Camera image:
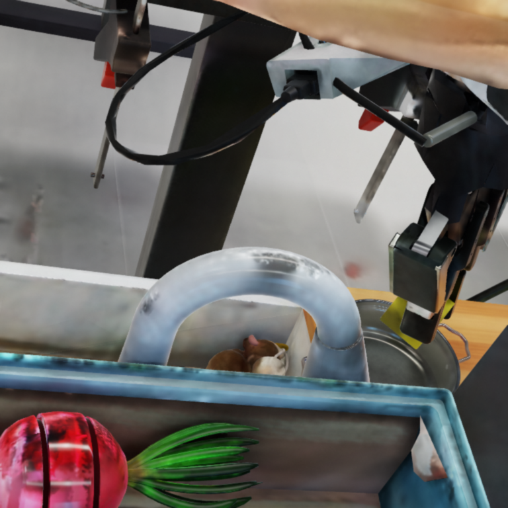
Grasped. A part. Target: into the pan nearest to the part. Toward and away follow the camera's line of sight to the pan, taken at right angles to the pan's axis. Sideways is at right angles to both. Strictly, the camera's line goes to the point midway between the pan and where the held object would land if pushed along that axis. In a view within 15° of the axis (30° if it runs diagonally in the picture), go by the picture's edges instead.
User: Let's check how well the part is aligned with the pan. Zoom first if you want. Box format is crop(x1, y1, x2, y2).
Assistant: crop(248, 240, 508, 500)
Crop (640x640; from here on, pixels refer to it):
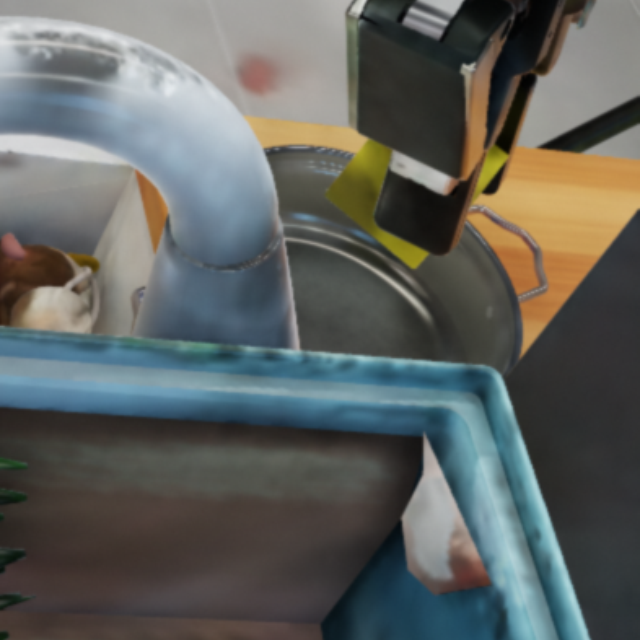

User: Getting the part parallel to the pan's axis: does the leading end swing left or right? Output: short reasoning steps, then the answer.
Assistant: Leading end at (389, 207)
10 mm back along its center line: (408, 184)
If it were straight, that would be at (404, 182)
The difference has a component of 4.9 px right
At about 3.84 px/mm, that's 4.9 / 3.84 = 1.3 mm
Its top leans asin(1.3 / 10) = 7° that way, so its leading end points left
=> Right

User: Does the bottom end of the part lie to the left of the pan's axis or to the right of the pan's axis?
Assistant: Left

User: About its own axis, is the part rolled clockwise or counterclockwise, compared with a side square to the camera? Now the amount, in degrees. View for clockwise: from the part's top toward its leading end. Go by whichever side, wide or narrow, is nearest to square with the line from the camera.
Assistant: Counterclockwise, 1°

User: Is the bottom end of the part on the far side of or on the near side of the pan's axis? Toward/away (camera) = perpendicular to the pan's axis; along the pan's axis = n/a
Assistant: Near side

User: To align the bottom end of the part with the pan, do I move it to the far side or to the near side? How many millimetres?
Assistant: Far side, 8.0 mm

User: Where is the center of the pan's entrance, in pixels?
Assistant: (358, 275)

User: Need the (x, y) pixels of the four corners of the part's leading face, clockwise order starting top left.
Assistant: (366, 145), (454, 217), (413, 271), (321, 196)

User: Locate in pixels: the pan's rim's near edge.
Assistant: (296, 378)

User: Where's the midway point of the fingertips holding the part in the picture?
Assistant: (431, 201)

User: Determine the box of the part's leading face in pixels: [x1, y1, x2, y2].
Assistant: [321, 145, 454, 271]

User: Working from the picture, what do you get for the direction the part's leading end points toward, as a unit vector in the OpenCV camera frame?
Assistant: [-0.39, 0.64, 0.67]

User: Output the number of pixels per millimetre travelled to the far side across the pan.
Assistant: 2.4

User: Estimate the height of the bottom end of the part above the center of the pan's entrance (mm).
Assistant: 33.8 mm

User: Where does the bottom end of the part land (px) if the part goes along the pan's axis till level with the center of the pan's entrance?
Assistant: (341, 287)
